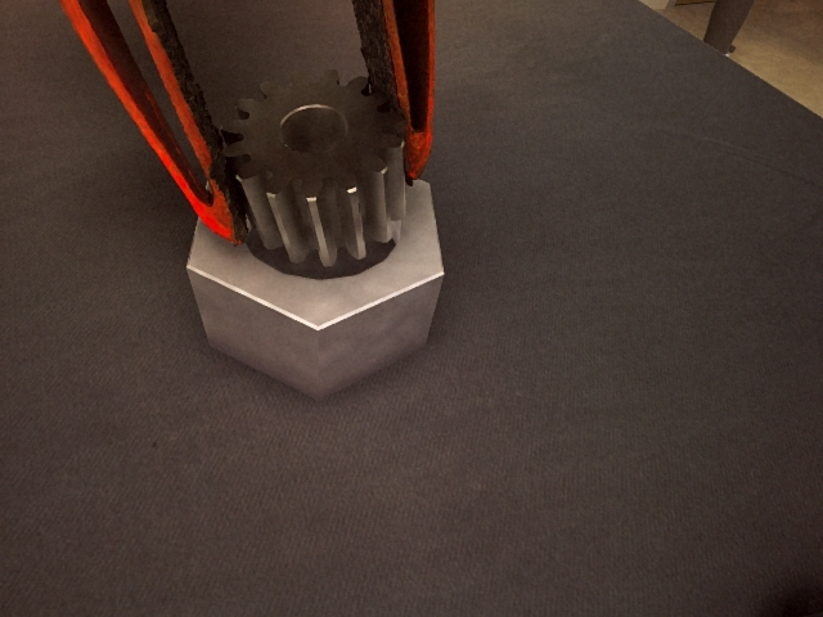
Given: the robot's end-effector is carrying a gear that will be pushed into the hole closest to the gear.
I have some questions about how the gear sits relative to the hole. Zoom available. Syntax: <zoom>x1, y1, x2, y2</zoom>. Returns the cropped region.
<zoom>160, 80, 450, 370</zoom>
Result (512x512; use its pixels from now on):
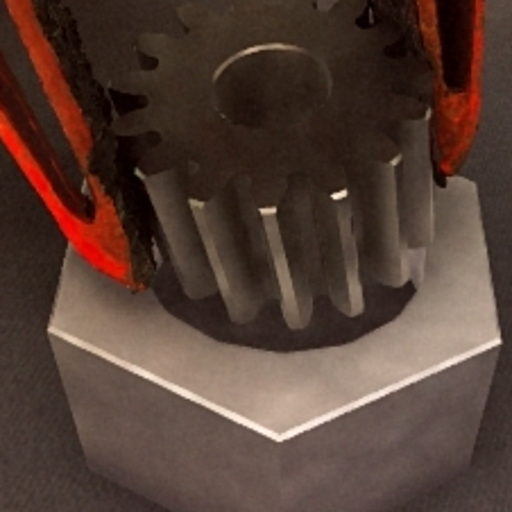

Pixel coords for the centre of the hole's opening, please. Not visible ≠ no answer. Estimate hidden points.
(285, 245)

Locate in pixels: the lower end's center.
(298, 215)

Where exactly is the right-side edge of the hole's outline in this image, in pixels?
(426, 249)

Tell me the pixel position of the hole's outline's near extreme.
(284, 352)

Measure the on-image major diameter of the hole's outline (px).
286 px

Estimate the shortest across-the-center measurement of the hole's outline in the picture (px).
193 px

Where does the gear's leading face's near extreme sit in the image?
(301, 330)

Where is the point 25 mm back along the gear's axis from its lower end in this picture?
(271, 86)

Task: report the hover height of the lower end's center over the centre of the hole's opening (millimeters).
4.5 mm

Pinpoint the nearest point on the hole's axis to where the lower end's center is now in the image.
(285, 223)

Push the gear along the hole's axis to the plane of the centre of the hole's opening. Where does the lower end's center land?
(298, 238)

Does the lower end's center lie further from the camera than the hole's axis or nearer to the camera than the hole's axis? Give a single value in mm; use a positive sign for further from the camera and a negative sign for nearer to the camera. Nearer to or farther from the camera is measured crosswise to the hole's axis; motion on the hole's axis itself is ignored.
1.8

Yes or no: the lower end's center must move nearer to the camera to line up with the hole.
Yes

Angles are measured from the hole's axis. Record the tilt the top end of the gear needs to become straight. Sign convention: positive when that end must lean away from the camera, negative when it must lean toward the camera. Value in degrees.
8°

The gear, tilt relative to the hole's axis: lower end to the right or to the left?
Right
